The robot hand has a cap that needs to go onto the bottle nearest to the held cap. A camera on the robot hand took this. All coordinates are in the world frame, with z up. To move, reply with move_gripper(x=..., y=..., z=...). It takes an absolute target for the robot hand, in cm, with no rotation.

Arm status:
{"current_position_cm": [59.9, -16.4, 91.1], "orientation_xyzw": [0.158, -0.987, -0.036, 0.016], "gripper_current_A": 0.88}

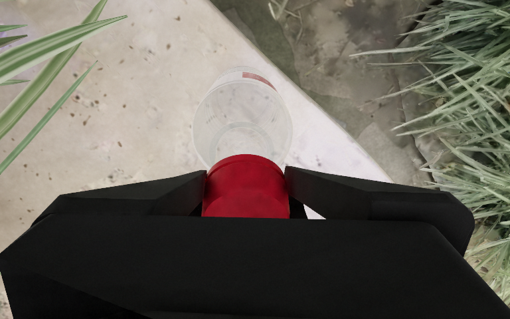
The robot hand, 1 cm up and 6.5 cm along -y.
move_gripper(x=59.9, y=-22.9, z=92.1)
